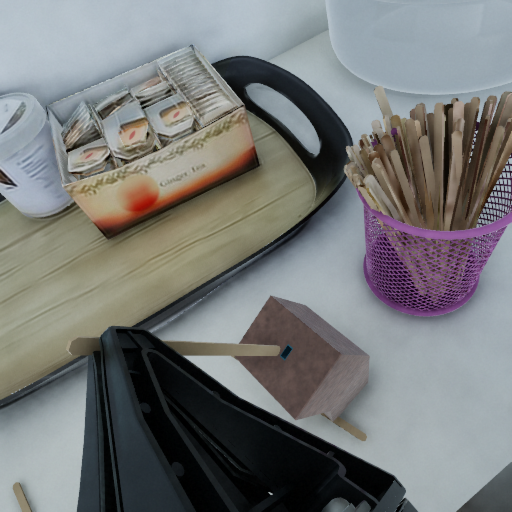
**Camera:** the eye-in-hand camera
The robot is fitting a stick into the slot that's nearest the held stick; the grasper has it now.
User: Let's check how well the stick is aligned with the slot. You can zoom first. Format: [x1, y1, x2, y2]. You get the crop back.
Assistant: [220, 300, 320, 400]
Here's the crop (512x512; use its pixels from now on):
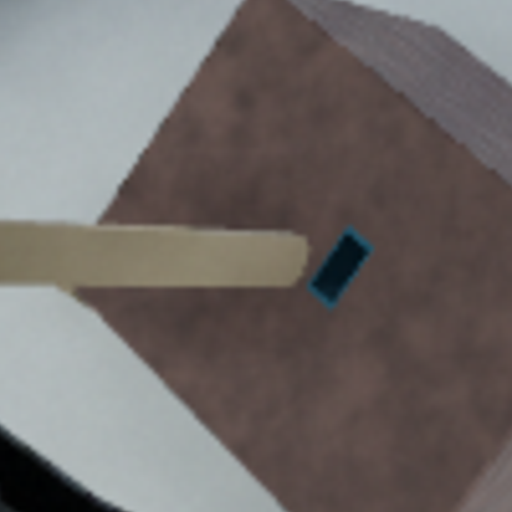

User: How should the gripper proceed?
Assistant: Turn the stick 20° clockwise, as seen from its tail end. Then guide it straight in.
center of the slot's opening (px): (339, 267)
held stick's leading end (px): (300, 260)
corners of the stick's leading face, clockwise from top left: (301, 233), (312, 237), (299, 286), (287, 281)
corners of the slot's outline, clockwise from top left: (347, 231), (368, 251), (332, 303), (311, 284)
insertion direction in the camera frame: [0.53, 0.23, 0.82]
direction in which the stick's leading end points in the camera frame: [0.53, 0.21, 0.82]
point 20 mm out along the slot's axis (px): (235, 262)
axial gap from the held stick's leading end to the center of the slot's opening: 8.7 mm
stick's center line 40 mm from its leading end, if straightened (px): (50, 247)
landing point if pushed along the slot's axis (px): (343, 262)
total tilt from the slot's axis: 1°
